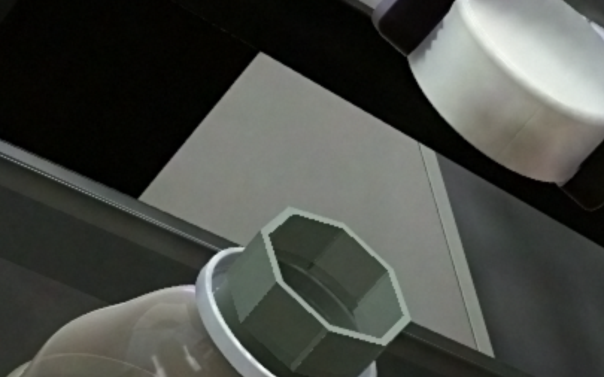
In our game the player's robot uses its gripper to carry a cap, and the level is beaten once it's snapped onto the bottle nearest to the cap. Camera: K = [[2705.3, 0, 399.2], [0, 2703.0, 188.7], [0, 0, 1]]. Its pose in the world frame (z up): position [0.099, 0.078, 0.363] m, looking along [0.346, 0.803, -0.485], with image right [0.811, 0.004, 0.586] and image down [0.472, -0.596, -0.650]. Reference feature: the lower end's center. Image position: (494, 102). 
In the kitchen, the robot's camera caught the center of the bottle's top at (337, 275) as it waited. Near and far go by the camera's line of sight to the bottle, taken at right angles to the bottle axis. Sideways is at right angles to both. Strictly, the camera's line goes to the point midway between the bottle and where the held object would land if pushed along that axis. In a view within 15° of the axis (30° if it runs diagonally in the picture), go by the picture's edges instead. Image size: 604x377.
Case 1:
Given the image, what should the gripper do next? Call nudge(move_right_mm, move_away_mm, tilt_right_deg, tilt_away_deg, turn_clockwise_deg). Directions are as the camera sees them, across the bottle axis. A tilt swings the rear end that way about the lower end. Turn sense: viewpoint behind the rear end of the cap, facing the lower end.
nudge(0.0, -12.2, 1, -1, 0)
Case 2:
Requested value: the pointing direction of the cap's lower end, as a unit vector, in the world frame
[0.01, -0.02, -1.00]
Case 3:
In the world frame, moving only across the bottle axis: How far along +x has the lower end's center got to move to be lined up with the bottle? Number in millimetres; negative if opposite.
-5
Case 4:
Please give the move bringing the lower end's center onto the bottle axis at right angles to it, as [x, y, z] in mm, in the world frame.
[-4.9, -11.2, 0.0]
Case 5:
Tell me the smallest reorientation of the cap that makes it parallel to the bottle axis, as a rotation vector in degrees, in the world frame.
[1, 1, 0]
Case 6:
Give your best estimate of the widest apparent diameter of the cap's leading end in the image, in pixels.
218 px
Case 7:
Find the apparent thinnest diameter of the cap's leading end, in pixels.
94 px
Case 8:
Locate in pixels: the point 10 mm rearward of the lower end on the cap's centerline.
(532, 57)
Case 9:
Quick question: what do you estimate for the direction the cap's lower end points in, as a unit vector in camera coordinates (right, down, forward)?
[-0.58, 0.67, 0.47]
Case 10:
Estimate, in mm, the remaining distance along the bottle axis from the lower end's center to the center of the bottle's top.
35 mm
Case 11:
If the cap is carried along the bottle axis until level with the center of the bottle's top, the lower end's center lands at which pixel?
(364, 246)
